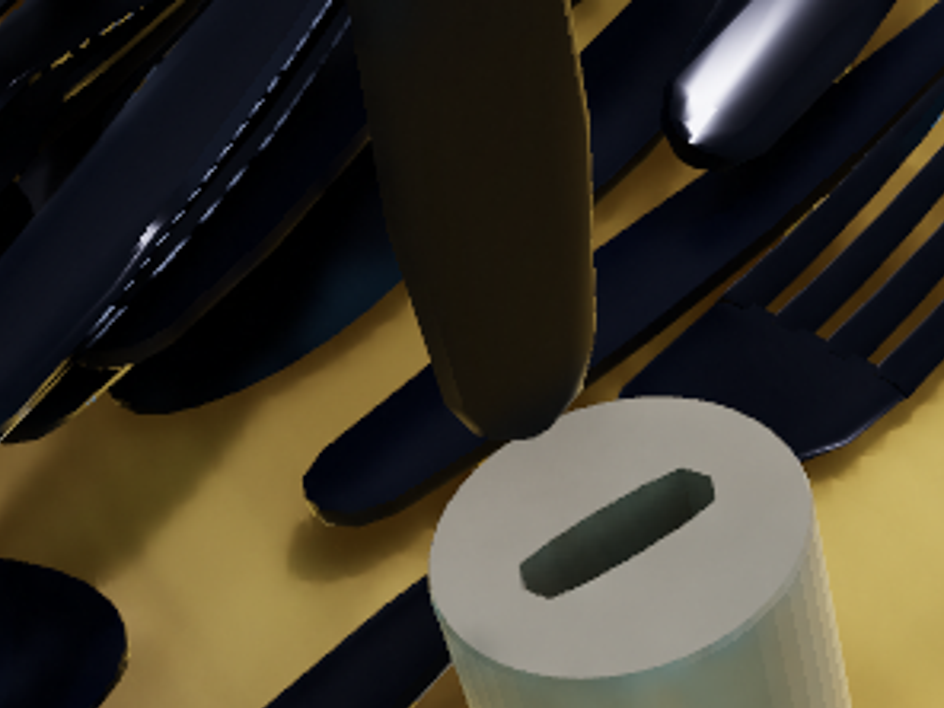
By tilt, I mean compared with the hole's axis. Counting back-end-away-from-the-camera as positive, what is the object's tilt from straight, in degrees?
-6.1 degrees

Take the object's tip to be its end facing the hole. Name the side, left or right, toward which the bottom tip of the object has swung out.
left

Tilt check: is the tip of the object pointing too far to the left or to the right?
left

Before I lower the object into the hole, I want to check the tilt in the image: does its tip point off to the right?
No

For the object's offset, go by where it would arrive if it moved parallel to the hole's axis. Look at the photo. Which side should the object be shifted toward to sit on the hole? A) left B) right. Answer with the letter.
B

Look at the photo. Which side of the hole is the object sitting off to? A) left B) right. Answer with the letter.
A

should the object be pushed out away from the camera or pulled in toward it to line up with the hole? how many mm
pushed out away from the camera, 1.6 mm
